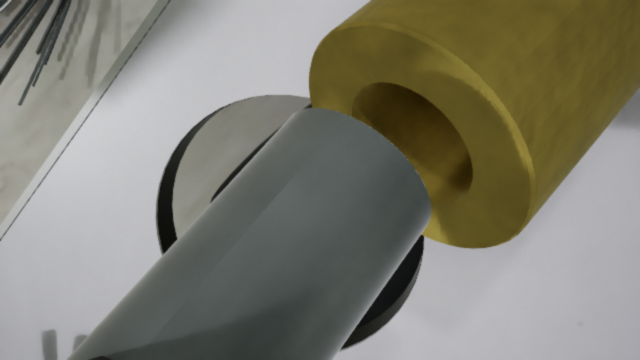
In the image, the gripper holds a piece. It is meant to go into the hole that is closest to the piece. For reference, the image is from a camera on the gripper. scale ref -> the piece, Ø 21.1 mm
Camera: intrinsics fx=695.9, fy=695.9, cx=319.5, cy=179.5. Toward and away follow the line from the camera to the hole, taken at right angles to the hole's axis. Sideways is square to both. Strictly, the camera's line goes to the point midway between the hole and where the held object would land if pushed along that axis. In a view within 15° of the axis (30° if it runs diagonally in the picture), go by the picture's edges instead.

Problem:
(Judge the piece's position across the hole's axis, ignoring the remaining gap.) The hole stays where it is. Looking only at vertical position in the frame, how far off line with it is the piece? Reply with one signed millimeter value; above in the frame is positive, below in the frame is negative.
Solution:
+2.2 mm
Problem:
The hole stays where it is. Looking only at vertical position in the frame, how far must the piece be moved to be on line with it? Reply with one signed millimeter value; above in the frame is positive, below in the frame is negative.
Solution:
-2.2 mm
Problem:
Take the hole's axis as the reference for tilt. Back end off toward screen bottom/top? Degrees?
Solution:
Toward screen bottom, 7°
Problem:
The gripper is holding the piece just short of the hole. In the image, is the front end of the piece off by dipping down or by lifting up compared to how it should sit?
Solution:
up
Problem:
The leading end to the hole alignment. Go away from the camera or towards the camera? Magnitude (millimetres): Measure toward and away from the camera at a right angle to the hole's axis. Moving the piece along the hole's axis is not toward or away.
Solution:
Away, 12.2 mm
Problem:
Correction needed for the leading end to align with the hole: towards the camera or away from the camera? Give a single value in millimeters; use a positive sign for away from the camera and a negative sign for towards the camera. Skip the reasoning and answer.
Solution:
12.2
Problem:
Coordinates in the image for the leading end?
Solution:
(356, 173)
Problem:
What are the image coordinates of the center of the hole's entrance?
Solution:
(409, 145)
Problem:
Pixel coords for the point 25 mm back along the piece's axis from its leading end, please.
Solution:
(226, 333)
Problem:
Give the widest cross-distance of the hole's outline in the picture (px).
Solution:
148 px
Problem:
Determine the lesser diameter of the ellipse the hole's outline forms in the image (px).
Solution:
85 px
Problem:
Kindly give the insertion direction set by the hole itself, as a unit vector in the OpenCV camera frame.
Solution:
[0.65, -0.60, 0.46]
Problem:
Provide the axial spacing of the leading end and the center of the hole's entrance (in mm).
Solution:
17.0 mm
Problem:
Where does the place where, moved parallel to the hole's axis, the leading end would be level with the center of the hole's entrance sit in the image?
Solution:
(436, 98)
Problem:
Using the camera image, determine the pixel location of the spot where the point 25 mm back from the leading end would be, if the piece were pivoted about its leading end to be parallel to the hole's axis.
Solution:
(207, 314)
